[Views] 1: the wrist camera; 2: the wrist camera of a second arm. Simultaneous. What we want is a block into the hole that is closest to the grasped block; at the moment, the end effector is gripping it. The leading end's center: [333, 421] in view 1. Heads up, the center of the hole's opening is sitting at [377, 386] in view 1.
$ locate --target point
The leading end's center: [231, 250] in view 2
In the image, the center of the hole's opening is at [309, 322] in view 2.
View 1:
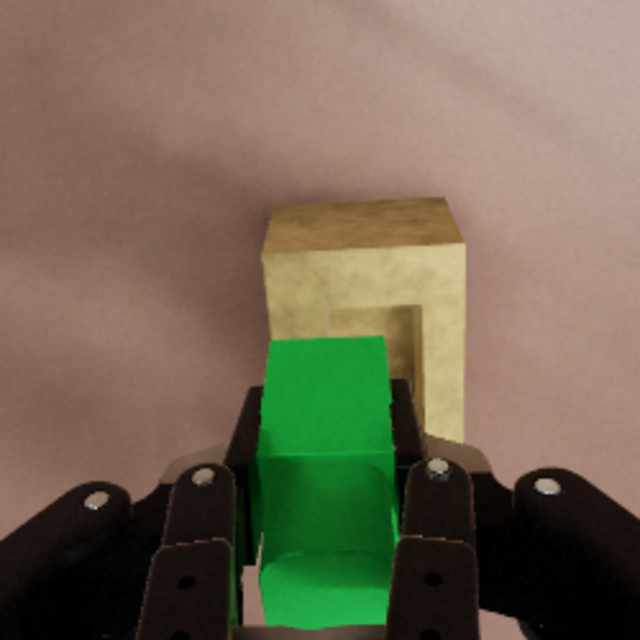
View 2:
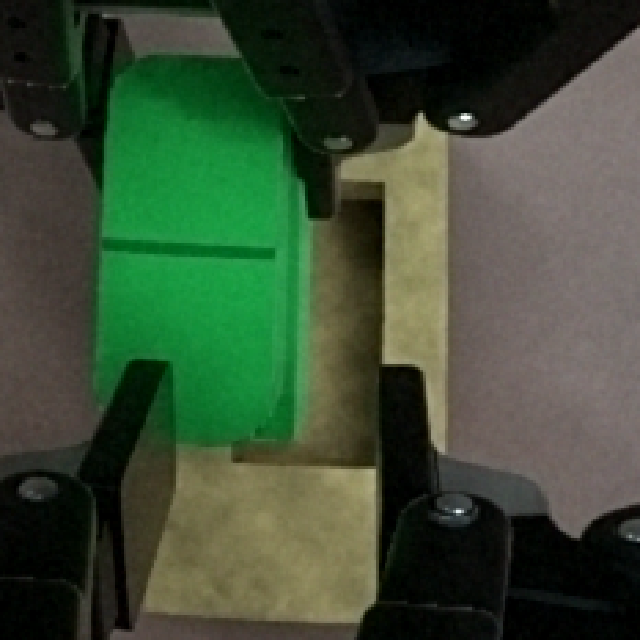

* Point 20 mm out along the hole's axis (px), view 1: [381, 431]
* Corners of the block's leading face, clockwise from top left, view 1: [269, 338], [384, 334], [389, 492], [289, 495]
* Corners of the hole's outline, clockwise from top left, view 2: [240, 177], [385, 181], [381, 468], [231, 463]
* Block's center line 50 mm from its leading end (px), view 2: [193, 249]
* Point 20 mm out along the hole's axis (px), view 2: [304, 319]
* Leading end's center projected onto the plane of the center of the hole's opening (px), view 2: [246, 263]
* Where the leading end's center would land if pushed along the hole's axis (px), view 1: [333, 357]
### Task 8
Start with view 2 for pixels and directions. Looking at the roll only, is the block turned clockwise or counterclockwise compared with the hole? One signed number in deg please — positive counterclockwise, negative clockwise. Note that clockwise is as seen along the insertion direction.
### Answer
0
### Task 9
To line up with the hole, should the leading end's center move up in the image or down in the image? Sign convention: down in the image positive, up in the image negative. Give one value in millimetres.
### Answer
+12.8
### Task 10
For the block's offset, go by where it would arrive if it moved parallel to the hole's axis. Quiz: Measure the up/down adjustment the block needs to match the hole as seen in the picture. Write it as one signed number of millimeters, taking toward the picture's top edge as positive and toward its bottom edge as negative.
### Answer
-12.8 mm
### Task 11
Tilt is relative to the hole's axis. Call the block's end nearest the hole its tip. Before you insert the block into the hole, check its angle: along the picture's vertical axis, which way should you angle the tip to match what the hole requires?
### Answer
Down
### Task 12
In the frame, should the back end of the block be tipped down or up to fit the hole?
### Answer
up
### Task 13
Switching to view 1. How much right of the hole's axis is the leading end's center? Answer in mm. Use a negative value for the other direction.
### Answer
-14.4
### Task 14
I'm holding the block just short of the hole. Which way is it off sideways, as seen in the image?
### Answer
Left.
